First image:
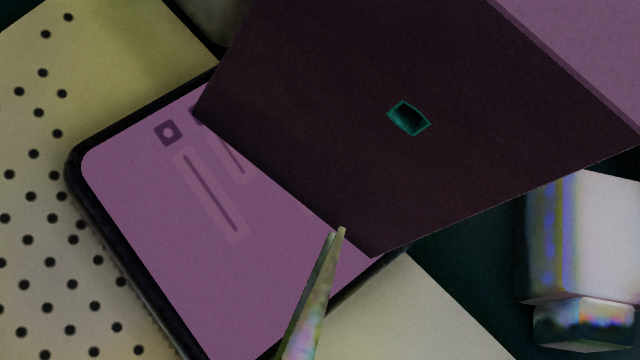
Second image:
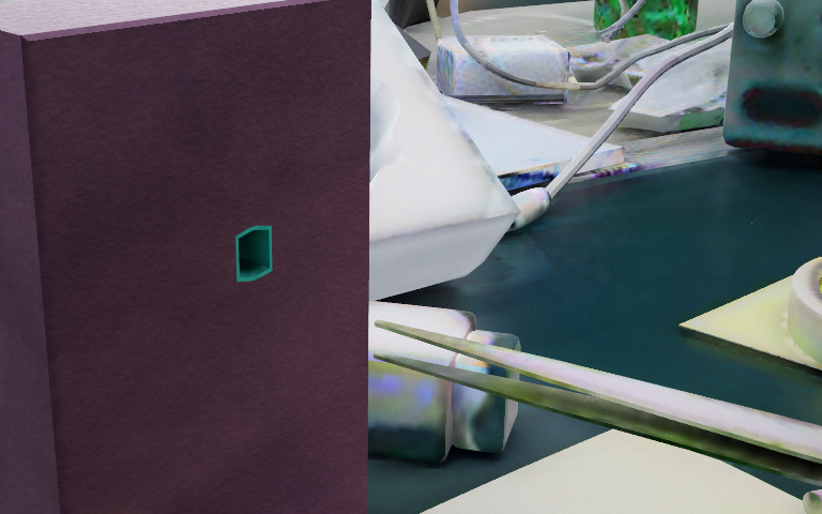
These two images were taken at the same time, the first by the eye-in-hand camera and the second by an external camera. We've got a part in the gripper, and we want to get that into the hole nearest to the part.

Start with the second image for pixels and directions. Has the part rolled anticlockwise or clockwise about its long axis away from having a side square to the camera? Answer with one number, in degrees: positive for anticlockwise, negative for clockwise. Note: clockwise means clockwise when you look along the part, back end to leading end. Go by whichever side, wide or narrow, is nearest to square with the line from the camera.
27

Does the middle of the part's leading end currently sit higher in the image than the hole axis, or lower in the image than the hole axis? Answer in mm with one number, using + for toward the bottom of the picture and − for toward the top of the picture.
5.7

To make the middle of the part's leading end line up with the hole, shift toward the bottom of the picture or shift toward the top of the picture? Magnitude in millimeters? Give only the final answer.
Up, 5.7 mm

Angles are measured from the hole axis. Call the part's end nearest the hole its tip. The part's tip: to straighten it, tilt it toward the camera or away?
Away, by 14°.

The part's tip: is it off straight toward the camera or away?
Toward, by 14°.

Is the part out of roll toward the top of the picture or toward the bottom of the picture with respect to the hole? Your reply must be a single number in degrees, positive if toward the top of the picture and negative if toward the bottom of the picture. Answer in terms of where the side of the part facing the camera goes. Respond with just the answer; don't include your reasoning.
0

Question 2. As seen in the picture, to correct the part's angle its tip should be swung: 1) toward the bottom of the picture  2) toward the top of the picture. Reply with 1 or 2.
2

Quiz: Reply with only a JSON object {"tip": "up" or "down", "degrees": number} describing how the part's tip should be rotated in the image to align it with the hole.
{"tip": "up", "degrees": 6}

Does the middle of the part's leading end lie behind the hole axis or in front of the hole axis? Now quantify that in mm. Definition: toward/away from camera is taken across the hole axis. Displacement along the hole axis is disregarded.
Behind, 6.1 mm

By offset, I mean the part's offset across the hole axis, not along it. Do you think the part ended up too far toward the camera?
No
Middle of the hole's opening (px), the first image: (408, 118)
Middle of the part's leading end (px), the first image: (337, 229)
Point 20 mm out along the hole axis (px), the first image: (358, 191)
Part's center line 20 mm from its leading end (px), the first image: (305, 325)
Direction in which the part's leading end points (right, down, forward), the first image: [0.32, -0.88, 0.35]
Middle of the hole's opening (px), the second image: (254, 253)
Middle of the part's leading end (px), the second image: (375, 338)
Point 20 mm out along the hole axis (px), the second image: (339, 284)
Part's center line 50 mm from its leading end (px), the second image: (691, 421)
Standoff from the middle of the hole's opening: 25.3 mm
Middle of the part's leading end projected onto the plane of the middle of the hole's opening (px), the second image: (266, 295)
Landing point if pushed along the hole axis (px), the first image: (399, 138)
